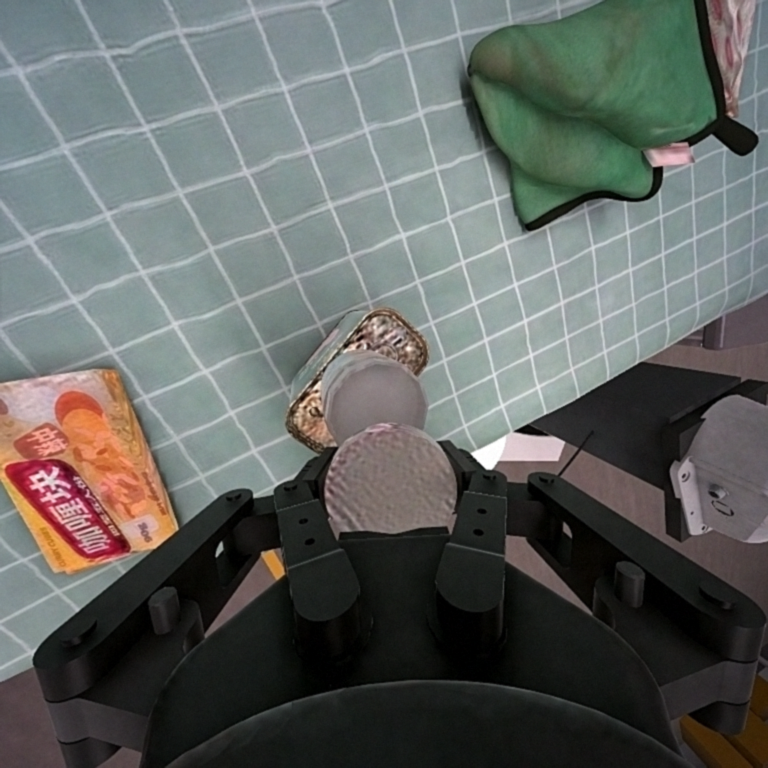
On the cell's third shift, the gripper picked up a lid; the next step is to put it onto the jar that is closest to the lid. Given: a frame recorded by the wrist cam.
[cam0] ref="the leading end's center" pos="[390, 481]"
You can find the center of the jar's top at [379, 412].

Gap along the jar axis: 13.1 mm
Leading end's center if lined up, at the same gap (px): [388, 423]
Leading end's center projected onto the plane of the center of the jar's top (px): [382, 466]
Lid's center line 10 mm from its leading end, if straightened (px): [397, 494]
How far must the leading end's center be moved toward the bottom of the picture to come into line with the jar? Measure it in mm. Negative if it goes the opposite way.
-27.7
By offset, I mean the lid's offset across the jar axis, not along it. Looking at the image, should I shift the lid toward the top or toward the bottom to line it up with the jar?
Shift it toward the top of the image.
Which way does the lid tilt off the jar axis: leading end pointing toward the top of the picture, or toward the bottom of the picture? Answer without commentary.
Down
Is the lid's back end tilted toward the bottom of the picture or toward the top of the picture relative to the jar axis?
Up
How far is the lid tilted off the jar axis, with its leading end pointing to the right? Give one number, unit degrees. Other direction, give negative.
15
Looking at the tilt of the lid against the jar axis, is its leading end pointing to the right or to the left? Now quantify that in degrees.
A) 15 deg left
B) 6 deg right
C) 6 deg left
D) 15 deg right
D
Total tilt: 16 deg
